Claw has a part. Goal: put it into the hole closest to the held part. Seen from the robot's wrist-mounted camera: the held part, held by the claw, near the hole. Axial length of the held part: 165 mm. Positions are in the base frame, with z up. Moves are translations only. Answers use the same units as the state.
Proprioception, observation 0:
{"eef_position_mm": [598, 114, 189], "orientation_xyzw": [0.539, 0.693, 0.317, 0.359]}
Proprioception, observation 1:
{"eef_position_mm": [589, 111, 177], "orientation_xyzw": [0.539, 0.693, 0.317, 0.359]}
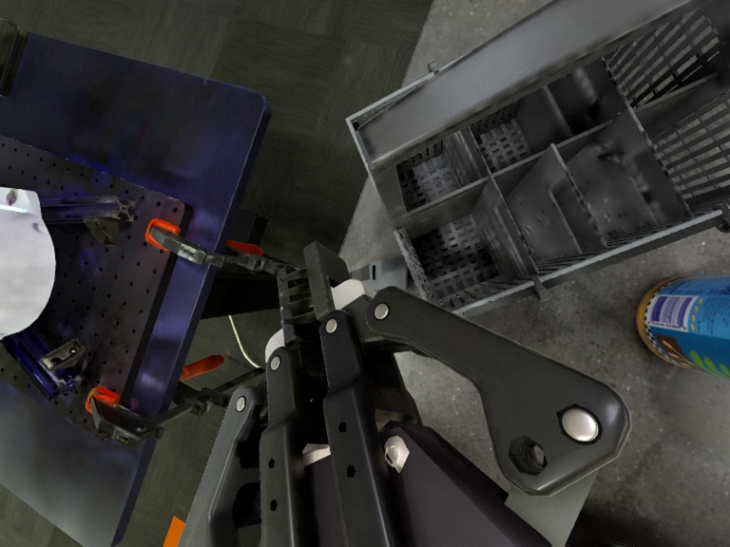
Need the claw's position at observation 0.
[598, 114, 189]
